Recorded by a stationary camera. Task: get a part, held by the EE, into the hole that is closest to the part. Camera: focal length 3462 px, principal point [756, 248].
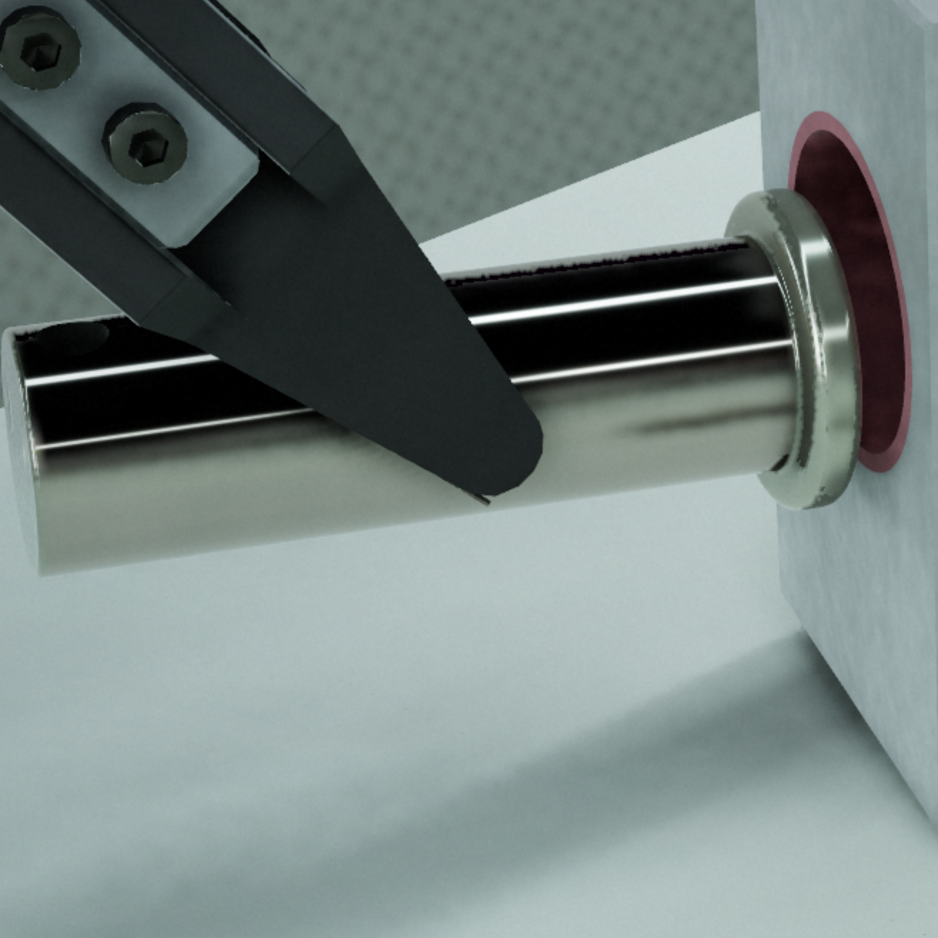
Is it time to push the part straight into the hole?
Not yet. Swing the part's back end 3° down in the image, pivoting on its leading end. Shift the part 3.8 mm up in the image and 1.8 mm towards the camera. Then push it straight in.
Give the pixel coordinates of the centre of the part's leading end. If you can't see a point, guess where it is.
[811, 345]
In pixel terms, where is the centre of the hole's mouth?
[847, 292]
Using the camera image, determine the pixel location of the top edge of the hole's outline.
[816, 130]
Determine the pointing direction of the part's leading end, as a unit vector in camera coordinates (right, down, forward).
[0.95, -0.12, 0.29]
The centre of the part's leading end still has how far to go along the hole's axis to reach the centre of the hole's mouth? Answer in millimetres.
3.3 mm
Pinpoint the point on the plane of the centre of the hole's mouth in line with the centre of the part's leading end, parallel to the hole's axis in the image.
[849, 338]
